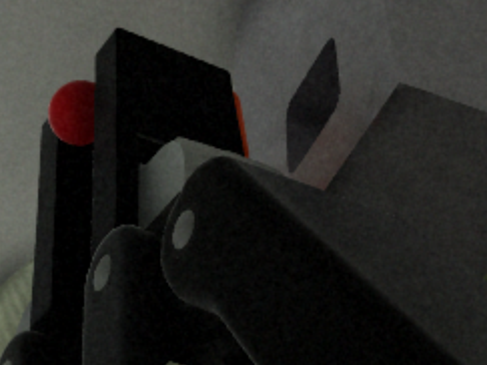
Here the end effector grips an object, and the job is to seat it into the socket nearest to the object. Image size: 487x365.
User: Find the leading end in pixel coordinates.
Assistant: [220, 158]

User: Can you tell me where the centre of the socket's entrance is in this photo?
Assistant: [311, 105]

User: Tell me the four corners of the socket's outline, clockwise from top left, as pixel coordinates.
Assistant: [333, 30], [341, 100], [288, 182], [285, 108]

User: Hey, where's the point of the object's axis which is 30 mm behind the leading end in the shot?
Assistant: [57, 103]

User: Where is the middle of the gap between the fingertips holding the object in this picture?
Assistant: [139, 99]

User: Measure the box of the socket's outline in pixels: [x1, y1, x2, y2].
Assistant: [285, 30, 341, 182]

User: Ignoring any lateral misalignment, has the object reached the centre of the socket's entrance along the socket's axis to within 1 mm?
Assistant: no

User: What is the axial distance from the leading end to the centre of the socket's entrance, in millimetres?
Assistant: 11.7 mm

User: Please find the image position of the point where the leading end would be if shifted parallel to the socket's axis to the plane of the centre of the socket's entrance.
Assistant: [284, 179]

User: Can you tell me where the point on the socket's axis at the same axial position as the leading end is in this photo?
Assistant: [247, 83]

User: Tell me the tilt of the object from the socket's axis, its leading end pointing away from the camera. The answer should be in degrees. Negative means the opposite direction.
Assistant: +14

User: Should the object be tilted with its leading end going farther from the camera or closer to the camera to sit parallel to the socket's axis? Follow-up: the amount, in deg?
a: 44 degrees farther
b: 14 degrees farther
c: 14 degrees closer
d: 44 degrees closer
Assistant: c

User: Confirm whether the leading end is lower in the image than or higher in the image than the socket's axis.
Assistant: lower

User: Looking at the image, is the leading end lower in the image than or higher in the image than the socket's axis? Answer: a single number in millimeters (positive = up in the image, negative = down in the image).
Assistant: -13.0

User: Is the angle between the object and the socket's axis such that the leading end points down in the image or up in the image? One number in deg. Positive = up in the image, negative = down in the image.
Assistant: -1

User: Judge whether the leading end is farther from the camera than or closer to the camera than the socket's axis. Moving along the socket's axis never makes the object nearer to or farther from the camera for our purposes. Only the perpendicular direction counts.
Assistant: farther
